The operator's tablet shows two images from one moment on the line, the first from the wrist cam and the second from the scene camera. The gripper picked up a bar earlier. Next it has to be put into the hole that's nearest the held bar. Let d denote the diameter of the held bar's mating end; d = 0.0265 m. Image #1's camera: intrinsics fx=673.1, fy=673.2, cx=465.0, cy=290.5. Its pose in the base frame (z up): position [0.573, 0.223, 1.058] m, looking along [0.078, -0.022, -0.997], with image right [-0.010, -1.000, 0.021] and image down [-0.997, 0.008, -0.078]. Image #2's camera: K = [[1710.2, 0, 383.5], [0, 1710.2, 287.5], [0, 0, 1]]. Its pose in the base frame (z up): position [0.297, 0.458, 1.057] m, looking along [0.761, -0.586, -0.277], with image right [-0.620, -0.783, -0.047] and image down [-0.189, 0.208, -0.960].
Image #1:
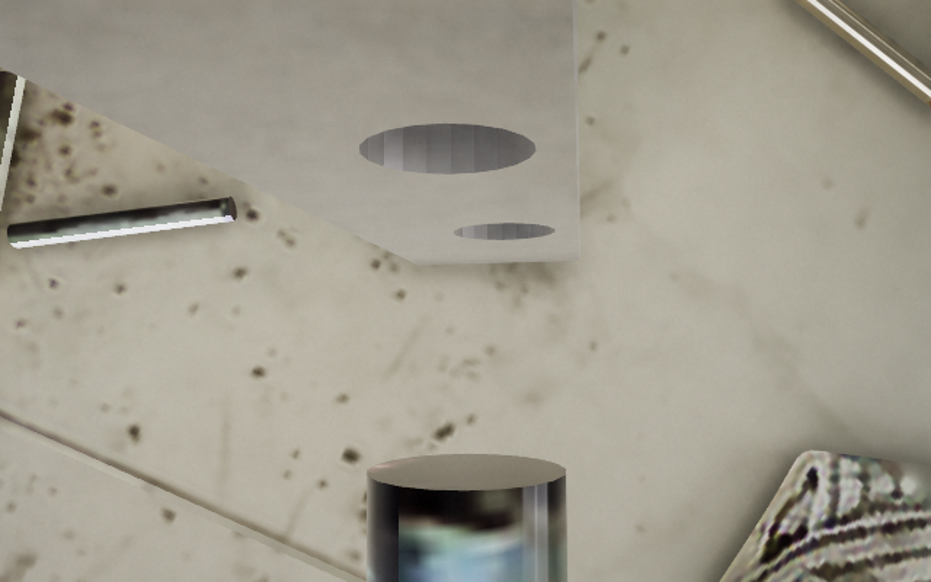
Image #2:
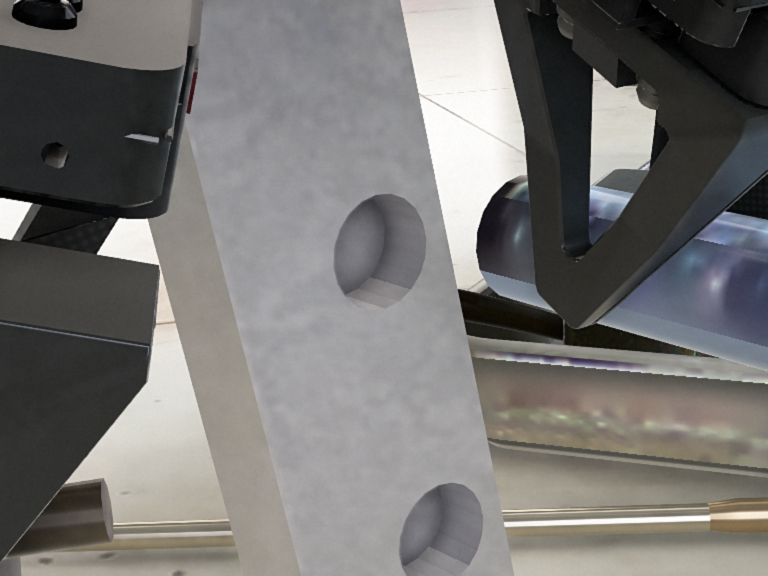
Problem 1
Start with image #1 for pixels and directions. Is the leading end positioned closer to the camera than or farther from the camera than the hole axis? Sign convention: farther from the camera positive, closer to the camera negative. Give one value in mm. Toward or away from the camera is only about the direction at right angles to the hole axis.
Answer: -11.2
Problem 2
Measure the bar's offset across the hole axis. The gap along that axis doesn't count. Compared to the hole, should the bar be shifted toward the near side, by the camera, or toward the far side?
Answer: Toward the far side, 11.2 mm.
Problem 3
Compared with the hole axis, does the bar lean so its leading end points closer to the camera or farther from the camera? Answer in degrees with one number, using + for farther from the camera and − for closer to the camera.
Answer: 0
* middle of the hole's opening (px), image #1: [447, 152]
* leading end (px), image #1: [466, 469]
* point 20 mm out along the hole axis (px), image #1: [448, 279]
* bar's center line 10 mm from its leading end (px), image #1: [466, 545]
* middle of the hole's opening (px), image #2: [380, 252]
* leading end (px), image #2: [523, 237]
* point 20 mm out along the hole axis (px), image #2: [436, 267]
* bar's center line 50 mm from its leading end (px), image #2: [703, 279]
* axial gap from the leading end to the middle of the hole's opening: 46.8 mm
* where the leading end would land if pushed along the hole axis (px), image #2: [386, 203]
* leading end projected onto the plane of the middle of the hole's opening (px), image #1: [463, 129]
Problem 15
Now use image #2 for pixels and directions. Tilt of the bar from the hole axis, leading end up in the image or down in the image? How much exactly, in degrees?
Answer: 0 degrees
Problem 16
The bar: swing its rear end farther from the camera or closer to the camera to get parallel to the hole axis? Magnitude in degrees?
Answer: 0 degrees
